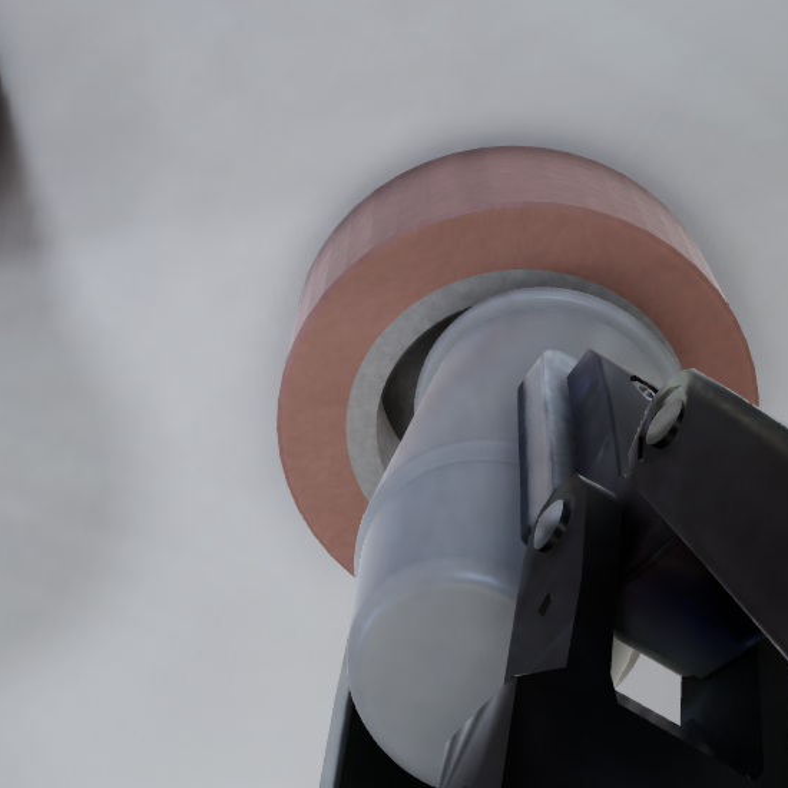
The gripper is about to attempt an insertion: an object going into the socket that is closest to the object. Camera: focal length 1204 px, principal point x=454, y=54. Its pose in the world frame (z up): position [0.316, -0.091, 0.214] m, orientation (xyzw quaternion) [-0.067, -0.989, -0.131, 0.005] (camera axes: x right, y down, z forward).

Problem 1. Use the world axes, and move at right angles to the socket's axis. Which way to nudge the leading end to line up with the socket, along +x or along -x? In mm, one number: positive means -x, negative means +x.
-5.8
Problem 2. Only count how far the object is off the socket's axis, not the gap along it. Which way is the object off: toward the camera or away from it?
Toward the camera, 5.3 mm.
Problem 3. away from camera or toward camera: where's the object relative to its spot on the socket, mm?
toward camera, 5.3 mm
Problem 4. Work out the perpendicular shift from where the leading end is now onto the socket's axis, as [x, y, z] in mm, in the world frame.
[5.8, 5.5, 0.0]
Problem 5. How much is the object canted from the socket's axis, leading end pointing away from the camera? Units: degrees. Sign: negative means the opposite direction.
10
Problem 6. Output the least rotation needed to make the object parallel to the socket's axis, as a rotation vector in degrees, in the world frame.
[-9, -13, 0]
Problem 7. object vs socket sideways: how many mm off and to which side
6.0 mm, right
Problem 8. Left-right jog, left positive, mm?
6.0 mm
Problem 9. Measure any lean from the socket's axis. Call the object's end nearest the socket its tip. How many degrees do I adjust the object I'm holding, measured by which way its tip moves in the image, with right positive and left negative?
-13°
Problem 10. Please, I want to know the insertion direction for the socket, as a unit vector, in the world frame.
[0.00, 0.00, -1.00]
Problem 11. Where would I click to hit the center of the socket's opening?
x=519, y=428
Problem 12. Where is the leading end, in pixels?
x=553, y=418
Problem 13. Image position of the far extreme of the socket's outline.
x=540, y=549
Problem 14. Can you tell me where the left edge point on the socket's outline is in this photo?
x=378, y=451
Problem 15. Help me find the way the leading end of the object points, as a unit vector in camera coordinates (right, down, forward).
[0.22, -0.13, 0.97]
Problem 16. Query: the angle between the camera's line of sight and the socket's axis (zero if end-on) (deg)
33
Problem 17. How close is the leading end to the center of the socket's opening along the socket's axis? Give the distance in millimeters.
7.0 mm
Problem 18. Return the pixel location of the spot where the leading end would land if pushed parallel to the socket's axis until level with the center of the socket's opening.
x=548, y=395
